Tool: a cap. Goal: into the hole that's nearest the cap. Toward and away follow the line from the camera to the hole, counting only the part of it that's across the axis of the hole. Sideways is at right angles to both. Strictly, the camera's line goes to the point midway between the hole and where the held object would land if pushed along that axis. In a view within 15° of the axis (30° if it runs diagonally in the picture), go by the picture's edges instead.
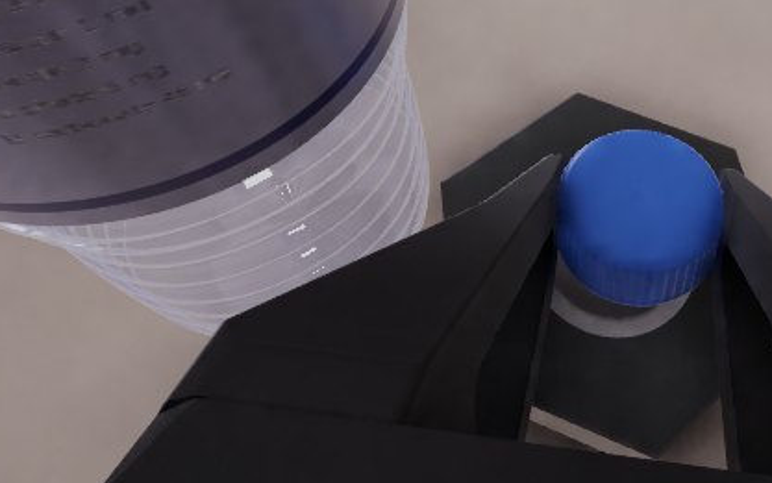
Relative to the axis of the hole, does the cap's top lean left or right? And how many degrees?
Left, 10°
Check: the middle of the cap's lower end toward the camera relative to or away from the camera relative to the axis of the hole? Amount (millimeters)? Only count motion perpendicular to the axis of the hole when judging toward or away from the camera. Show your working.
Leading end at (635, 229), hole at (611, 248)
Gap along the axis ≈ 22.0 mm
Pushed straight in, it lands at (615, 266)
Its miss has a component of 14.2 px toward the camera
Scale that way ≈ 4.37 px/mm
Offset = 14.2 / 4.37 = 3.2 mm
Answer: Toward, 3.2 mm
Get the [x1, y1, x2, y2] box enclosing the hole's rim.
[542, 184, 680, 318]
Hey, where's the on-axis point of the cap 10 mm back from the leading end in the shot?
(639, 202)
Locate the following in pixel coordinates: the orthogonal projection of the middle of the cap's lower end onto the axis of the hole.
(630, 209)
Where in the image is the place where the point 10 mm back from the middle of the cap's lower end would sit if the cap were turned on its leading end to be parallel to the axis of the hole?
(646, 209)
